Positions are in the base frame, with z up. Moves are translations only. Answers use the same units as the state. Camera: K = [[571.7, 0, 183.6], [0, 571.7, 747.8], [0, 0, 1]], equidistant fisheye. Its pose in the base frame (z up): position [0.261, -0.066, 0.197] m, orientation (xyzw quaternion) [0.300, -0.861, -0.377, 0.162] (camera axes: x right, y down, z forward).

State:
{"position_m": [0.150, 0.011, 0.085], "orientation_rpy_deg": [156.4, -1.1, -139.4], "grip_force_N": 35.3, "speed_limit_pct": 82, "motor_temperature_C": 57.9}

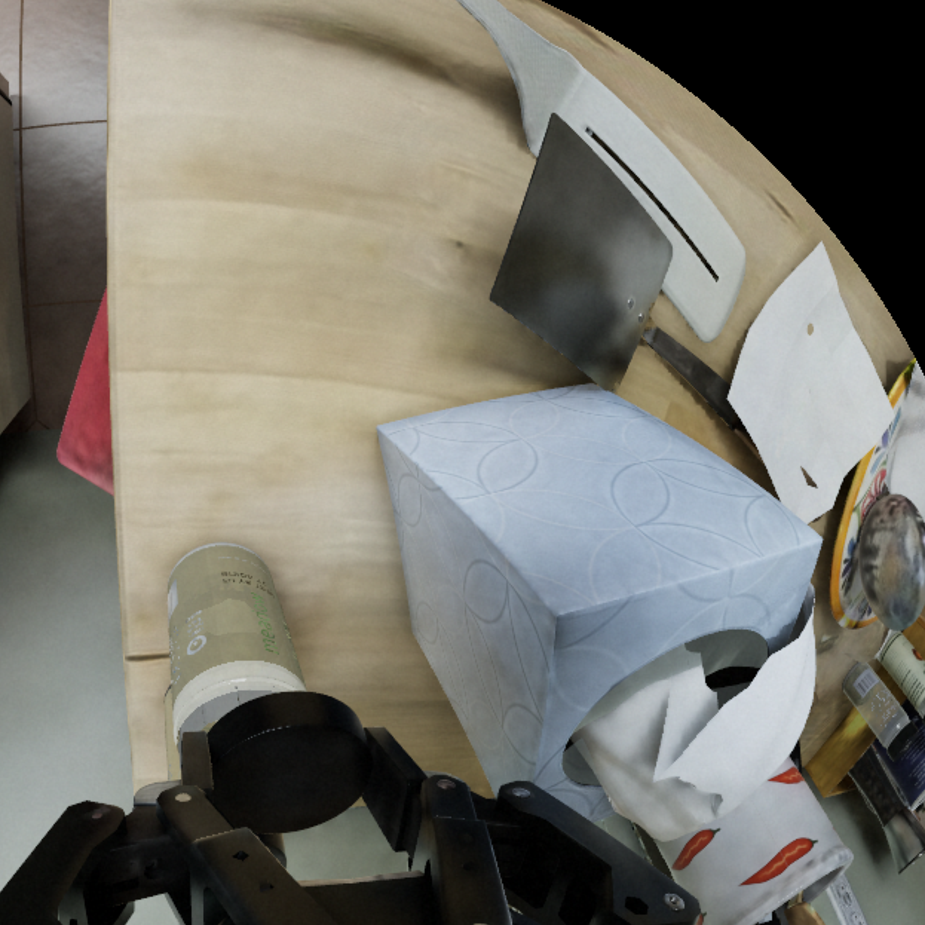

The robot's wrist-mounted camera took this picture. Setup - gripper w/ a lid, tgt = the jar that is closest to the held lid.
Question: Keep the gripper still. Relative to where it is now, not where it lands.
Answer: [0.000, 0.000, 0.000]

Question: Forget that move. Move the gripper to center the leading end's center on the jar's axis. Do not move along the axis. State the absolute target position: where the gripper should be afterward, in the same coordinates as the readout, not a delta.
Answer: [0.152, 0.023, 0.085]
